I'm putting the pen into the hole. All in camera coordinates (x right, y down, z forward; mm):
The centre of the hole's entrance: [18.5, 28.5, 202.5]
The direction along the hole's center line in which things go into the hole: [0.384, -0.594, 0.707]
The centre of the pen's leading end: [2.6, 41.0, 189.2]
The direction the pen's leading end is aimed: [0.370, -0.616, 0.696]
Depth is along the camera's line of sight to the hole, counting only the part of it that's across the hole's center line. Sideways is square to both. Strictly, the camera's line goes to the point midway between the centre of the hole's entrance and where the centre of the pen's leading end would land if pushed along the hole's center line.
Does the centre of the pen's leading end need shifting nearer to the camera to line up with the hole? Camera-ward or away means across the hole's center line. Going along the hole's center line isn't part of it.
yes
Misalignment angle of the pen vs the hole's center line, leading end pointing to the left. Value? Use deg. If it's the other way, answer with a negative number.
1.2
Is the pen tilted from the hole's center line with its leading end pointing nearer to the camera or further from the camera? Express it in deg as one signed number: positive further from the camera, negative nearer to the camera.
-1.1
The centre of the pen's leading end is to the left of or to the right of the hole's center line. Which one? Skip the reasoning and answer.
left
